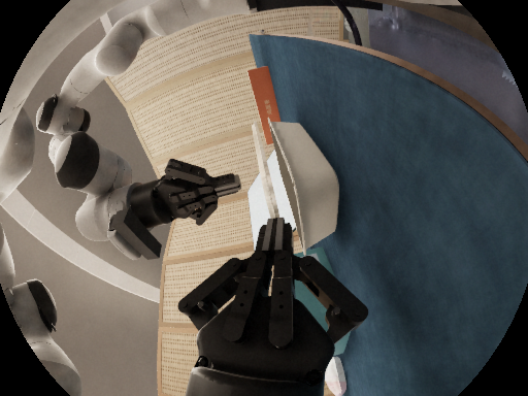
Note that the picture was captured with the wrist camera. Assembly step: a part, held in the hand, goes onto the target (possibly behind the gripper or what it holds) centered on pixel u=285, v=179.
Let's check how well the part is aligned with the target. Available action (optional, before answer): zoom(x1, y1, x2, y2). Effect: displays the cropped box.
zoom(140, 20, 430, 310)
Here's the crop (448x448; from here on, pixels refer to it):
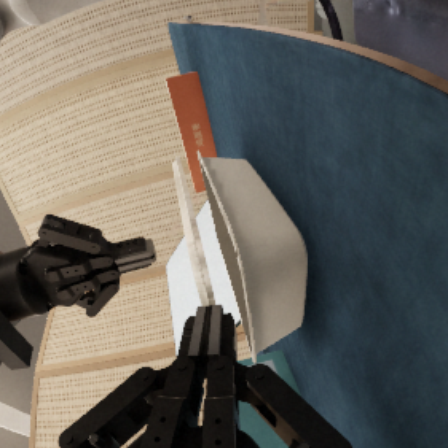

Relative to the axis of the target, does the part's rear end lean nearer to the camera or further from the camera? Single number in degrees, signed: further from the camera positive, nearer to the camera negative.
-1

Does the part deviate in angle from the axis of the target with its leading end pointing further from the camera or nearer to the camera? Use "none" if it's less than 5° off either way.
none

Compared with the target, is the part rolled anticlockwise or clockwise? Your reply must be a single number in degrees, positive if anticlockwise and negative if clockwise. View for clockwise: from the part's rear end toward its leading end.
+1
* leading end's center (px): (202, 249)
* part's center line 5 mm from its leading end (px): (196, 250)
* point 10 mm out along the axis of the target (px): (212, 249)
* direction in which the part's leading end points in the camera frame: [0.97, -0.23, -0.05]
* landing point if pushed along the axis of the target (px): (223, 244)
